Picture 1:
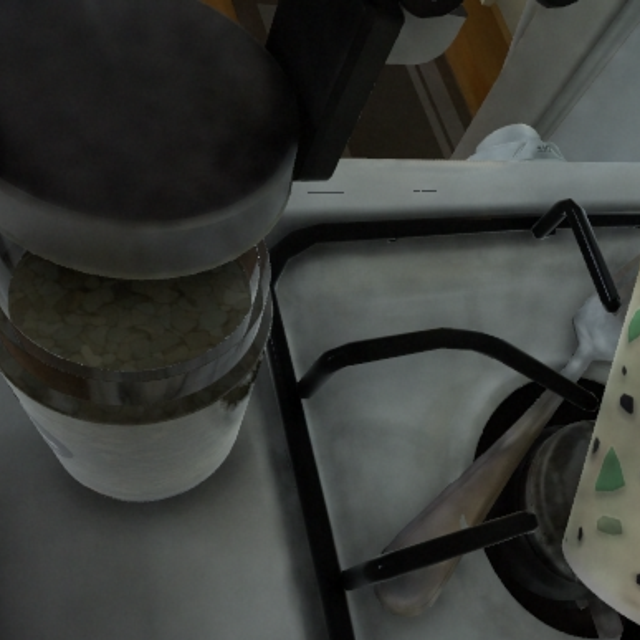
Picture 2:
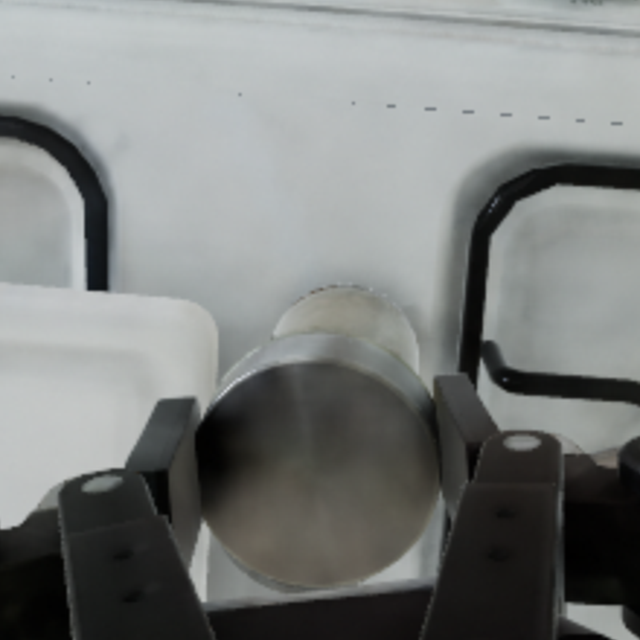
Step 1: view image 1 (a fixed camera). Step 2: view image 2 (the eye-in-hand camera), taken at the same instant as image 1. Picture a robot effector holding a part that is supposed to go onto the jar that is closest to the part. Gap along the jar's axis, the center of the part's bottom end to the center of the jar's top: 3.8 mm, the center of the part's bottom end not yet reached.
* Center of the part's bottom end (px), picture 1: (139, 152)
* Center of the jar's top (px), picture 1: (136, 261)
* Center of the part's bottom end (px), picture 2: (324, 442)
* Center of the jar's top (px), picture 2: (307, 511)
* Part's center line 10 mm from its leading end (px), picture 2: (317, 466)
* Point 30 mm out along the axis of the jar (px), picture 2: (284, 605)
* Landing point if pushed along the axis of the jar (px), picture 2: (326, 433)
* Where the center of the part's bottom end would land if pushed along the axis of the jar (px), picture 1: (140, 167)
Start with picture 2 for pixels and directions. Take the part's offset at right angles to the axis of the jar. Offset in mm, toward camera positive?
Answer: 17.2 mm
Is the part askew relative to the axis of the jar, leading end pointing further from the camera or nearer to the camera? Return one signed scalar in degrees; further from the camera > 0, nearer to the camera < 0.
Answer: 0.5
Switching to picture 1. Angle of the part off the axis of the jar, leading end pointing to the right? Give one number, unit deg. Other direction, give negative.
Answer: 0.6
